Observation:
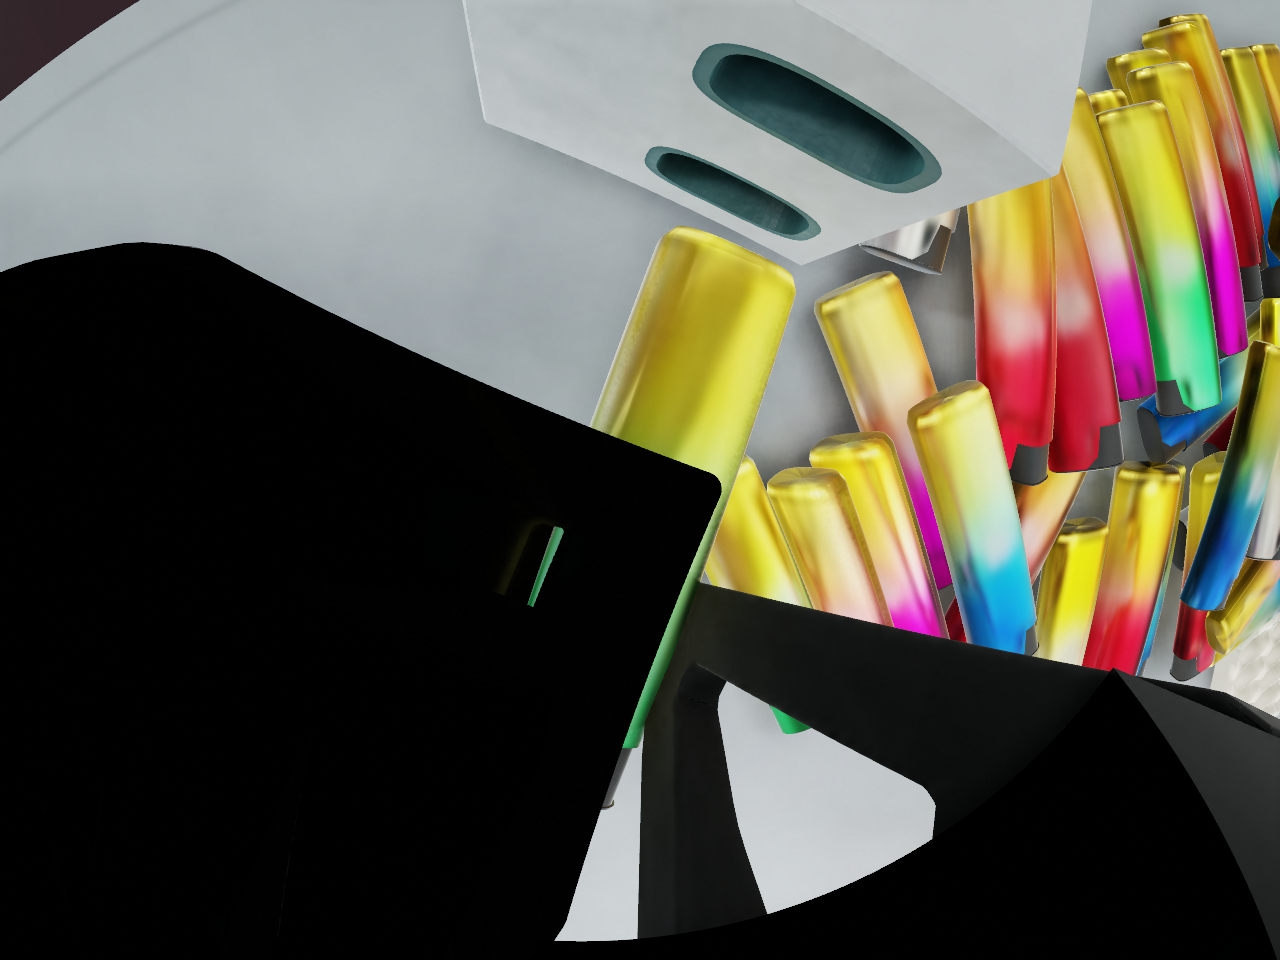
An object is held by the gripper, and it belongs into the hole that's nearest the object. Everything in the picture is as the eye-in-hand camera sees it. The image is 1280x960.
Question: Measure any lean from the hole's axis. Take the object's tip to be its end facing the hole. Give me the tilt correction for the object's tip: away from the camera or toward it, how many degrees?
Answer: Toward the camera, 7°
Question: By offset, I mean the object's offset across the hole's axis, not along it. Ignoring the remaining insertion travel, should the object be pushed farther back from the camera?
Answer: Yes.
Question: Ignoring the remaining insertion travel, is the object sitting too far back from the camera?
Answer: No.
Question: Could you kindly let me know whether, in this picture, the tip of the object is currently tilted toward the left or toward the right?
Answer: The tip is tilted toward the left.
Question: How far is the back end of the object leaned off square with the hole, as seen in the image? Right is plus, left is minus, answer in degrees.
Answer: 4°
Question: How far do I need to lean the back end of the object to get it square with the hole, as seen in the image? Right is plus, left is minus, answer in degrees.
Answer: -4°
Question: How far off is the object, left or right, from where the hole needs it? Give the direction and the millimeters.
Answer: 3.4 mm right
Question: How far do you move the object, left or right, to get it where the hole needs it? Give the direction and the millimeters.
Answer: 3.4 mm left
